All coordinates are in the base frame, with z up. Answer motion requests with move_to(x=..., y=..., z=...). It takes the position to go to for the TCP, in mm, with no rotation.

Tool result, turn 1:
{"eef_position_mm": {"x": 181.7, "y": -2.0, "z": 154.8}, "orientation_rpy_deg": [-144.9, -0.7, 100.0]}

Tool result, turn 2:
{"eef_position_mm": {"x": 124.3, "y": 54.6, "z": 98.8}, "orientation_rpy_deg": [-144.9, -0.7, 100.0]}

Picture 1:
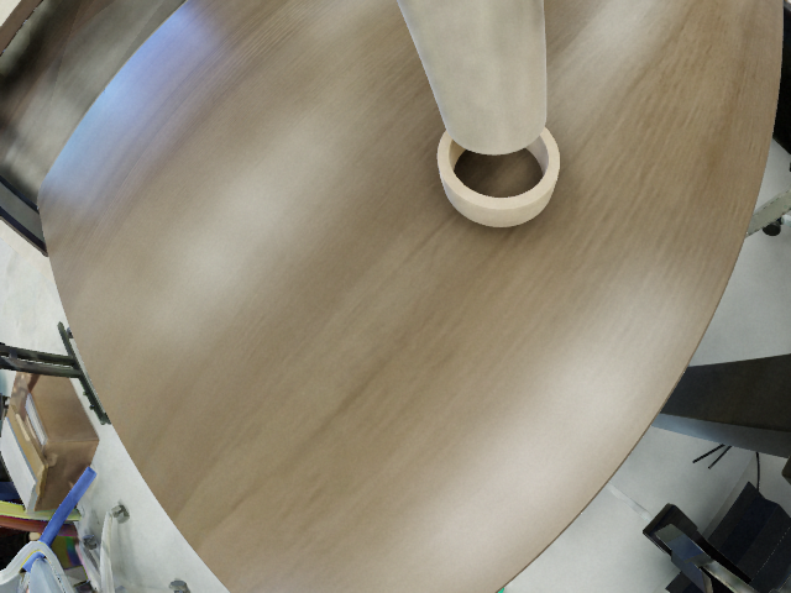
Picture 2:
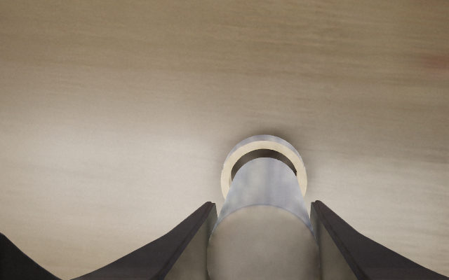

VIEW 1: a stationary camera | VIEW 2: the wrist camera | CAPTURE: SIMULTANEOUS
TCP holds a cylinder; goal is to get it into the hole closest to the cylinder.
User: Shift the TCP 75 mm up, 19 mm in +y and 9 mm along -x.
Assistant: move_to(x=115.3, y=73.6, z=173.8)
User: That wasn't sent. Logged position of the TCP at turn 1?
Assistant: {"x": 181.7, "y": -2.0, "z": 154.8}
